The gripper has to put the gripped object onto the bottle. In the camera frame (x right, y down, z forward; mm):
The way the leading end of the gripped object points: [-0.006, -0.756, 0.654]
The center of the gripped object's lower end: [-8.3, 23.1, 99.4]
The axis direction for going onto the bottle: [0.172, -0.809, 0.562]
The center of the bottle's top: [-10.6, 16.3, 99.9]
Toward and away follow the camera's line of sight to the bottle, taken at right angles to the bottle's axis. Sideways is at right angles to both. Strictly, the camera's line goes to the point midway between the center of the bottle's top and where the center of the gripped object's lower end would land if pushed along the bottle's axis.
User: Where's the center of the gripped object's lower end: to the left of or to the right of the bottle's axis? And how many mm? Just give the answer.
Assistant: right, 4 mm

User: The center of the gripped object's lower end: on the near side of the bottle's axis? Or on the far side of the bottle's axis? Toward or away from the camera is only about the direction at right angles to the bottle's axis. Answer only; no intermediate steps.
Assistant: far side

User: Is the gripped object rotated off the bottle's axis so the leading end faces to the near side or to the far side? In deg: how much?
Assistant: far side, 8°

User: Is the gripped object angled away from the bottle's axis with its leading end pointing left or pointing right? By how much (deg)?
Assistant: left, 9°
